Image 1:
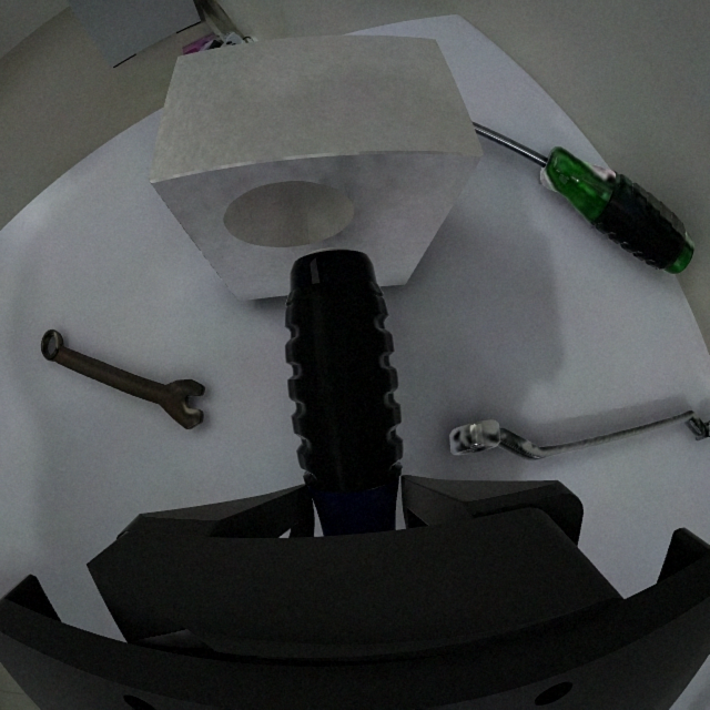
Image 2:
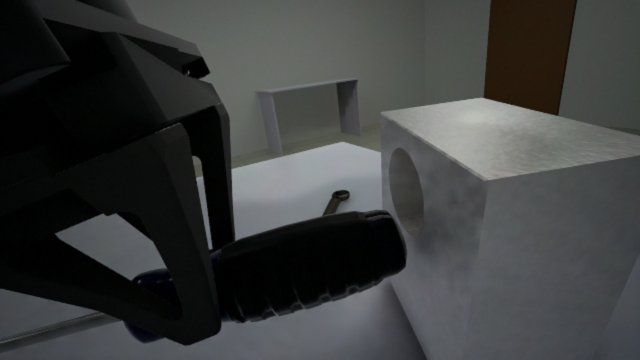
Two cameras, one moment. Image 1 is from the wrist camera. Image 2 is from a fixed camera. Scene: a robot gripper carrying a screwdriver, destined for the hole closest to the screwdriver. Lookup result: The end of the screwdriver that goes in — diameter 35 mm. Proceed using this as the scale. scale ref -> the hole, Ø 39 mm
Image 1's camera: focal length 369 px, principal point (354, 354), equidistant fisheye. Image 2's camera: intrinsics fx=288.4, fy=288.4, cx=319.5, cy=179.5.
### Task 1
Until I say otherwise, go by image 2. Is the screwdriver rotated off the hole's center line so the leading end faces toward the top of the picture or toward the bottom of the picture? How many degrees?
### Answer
Up, 6 degrees

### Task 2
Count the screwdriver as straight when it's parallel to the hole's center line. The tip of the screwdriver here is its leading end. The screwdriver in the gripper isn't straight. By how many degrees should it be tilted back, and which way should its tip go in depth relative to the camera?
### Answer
4°, tip away from the camera

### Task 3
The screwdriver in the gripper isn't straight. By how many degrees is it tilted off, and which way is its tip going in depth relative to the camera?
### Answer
4°, tip toward the camera

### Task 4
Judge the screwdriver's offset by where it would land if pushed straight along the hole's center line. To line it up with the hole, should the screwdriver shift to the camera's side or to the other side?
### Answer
the other side

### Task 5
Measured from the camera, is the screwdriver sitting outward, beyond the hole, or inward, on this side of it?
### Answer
Inward
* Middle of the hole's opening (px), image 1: (288, 218)
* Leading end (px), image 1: (330, 253)
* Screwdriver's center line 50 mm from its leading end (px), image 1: (345, 406)
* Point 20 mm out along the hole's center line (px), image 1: (293, 280)
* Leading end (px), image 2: (400, 237)
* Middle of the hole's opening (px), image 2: (404, 191)
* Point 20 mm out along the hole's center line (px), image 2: (359, 198)
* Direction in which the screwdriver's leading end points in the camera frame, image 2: [0.97, -0.26, 0.01]
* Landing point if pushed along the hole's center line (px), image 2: (414, 234)
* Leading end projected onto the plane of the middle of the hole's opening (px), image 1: (328, 237)

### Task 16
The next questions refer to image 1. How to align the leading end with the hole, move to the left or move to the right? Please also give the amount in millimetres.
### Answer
Left, 12.0 mm
